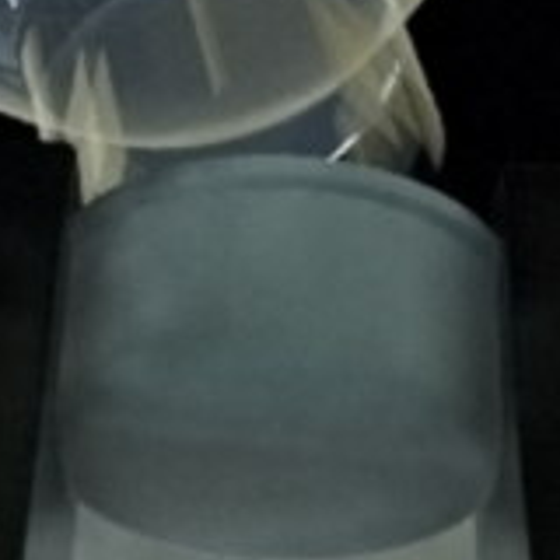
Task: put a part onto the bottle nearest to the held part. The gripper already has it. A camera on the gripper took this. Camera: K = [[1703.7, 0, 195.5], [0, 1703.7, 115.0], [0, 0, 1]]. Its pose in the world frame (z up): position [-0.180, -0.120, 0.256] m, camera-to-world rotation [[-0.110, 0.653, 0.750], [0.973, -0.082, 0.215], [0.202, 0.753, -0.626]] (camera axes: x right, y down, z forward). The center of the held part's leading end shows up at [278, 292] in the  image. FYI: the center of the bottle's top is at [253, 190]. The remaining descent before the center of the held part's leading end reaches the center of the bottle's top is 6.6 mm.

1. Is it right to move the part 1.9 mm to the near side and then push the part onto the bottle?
No. Tilt the part's tail end 15 deg right, pivoting on its leading end. Then make that move, and slide it straight on.
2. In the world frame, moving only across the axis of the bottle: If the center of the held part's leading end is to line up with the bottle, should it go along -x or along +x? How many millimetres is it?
-x, 1.9 mm
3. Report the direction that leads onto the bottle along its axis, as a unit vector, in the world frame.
[0.00, 0.00, -1.00]
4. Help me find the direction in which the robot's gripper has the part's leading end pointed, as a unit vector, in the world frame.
[-0.06, 0.25, -0.97]
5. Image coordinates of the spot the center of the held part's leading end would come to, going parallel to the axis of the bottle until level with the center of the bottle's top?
[254, 208]
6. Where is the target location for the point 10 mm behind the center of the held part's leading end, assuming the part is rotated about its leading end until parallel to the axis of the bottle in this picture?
[318, 432]
